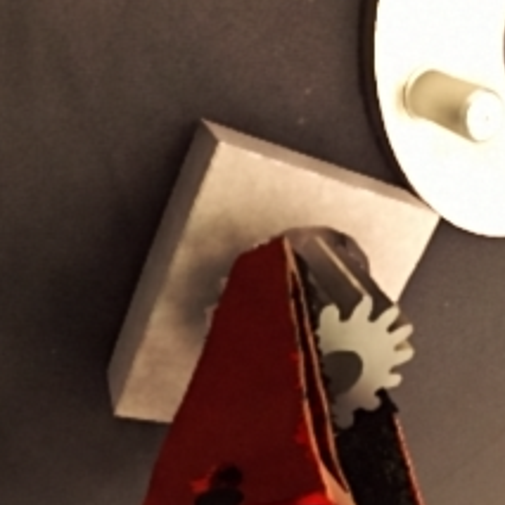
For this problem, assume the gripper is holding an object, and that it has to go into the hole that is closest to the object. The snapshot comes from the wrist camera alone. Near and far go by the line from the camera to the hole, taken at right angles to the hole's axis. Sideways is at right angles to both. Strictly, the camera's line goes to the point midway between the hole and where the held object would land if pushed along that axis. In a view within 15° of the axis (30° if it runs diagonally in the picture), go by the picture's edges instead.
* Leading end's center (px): (285, 309)
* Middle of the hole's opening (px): (298, 299)
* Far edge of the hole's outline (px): (330, 347)
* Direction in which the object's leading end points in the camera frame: [-0.39, -0.38, 0.84]
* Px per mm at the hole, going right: 3.8
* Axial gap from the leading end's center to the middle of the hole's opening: 7.1 mm
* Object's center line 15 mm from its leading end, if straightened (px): (308, 345)
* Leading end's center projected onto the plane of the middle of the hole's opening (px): (276, 294)
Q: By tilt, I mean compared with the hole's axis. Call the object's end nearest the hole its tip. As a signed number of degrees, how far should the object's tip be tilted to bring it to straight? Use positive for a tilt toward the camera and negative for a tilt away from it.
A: -4.0°
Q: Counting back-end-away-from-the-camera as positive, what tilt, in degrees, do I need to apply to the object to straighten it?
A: -4.0 degrees
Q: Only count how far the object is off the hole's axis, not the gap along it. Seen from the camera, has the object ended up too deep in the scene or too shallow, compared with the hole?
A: Too shallow
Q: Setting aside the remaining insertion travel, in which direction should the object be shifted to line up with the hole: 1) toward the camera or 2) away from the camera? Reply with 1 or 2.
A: 2
